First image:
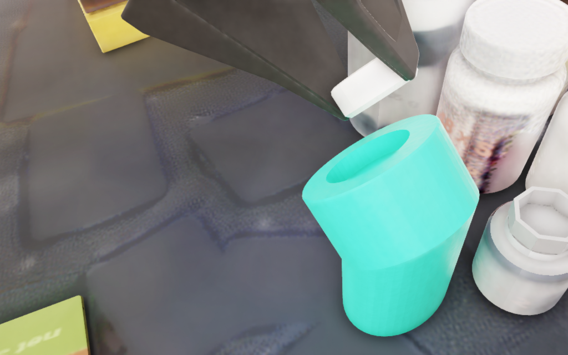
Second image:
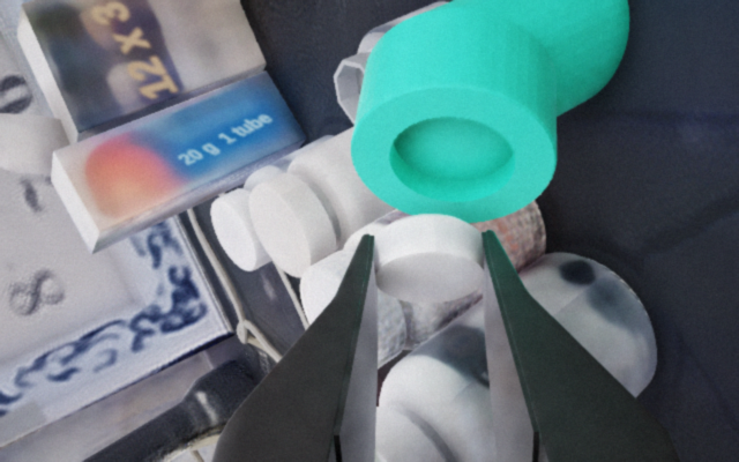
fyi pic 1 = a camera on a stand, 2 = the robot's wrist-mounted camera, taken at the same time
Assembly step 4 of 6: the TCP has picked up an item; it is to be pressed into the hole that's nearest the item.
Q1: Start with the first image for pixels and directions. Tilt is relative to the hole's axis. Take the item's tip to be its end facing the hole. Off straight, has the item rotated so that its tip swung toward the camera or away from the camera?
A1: Toward the camera
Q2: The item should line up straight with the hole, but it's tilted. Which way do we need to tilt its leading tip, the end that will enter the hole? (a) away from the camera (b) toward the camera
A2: a
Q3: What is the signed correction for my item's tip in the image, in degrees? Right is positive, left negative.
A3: -1.9°
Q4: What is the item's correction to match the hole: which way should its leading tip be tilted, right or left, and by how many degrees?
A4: Left, 1.9 degrees
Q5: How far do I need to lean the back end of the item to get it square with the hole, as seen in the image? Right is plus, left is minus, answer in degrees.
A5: 1.9°
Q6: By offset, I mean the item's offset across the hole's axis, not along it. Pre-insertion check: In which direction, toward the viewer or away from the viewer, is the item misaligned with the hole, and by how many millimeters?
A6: Away from the viewer, 10 mm
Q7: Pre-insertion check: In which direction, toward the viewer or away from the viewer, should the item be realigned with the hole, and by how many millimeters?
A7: Toward the viewer, 10 mm
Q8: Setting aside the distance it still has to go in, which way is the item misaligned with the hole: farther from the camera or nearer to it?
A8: Farther
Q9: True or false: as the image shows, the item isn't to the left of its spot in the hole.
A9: True
